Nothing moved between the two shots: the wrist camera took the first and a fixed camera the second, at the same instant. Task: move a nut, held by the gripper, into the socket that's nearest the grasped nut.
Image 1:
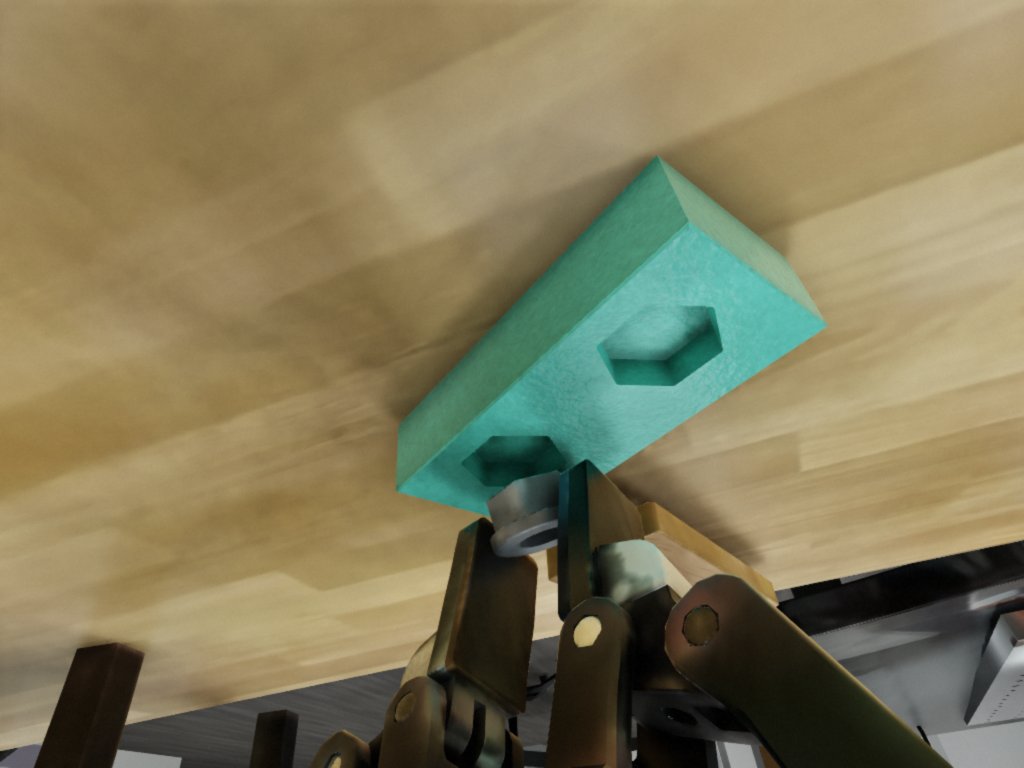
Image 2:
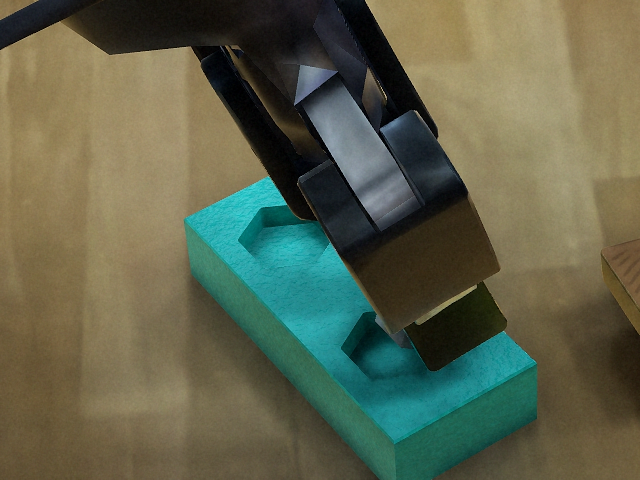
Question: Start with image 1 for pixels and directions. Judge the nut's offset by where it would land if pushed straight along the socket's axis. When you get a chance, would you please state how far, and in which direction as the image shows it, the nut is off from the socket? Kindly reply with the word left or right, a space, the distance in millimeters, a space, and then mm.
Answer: right 3 mm

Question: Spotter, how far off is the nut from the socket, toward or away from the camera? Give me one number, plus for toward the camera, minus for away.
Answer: -6 mm

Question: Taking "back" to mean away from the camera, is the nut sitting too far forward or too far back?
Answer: too far back

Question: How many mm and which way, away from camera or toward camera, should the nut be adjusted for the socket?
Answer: 6 mm toward the camera.

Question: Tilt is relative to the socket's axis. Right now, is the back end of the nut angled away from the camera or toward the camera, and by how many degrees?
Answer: Away from the camera, 11 degrees

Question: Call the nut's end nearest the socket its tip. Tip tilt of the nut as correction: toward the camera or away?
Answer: As correction, the tip should be tilted 11° away from the camera.

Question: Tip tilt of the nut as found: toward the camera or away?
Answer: As found, the tip is tilted 11° toward the camera.

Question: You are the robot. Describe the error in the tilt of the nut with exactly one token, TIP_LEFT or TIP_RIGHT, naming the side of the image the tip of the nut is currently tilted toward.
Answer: TIP_LEFT
